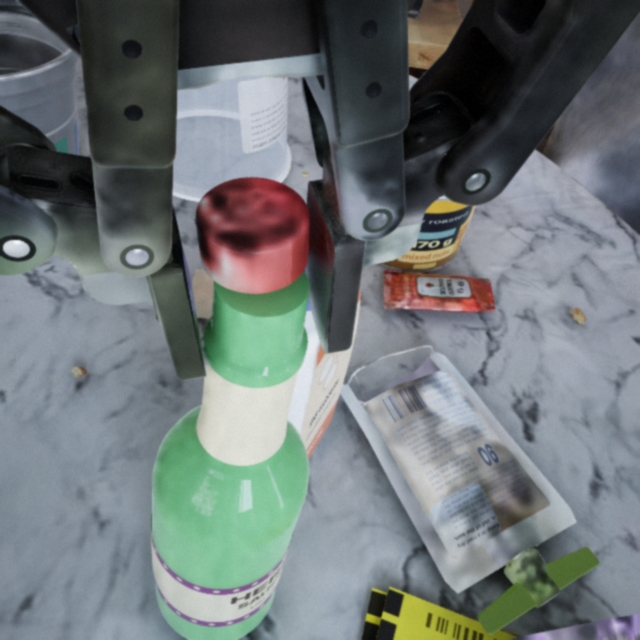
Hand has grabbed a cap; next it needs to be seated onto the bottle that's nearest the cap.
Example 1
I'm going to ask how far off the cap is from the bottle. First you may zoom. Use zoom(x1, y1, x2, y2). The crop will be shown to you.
zoom(170, 160, 370, 360)
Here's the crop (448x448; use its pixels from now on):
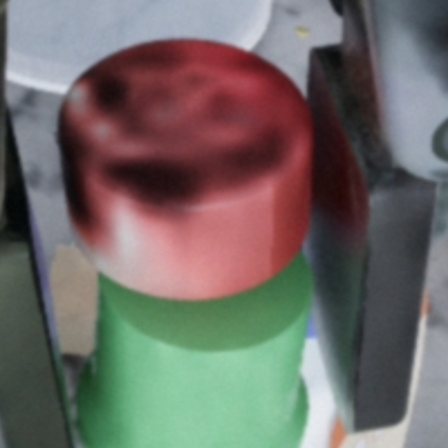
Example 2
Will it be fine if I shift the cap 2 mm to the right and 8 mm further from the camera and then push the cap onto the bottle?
No. That move goes the wrong way. Tilt the cap's top 3.6 deg to the right and 2.6 deg further from the camera, pivoting on its leading end. Shift the cap 2 mm to the right and 8 mm nearer to the camera. Then guide it straight on.
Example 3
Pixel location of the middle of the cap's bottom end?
(189, 211)
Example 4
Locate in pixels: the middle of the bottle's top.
(206, 272)
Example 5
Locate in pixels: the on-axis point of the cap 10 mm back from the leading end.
(188, 137)
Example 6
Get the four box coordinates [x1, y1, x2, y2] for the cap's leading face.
[68, 130, 308, 300]
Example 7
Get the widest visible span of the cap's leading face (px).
241 px
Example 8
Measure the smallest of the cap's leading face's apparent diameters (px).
169 px
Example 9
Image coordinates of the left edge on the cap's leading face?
(68, 206)
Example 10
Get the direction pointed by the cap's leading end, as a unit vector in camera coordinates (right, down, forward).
[-0.07, 0.64, 0.77]
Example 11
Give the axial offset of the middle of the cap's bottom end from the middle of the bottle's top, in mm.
1 mm
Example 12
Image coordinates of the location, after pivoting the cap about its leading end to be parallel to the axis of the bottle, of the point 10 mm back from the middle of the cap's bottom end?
(195, 134)
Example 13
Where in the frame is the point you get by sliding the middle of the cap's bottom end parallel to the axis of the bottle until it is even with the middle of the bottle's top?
(189, 219)
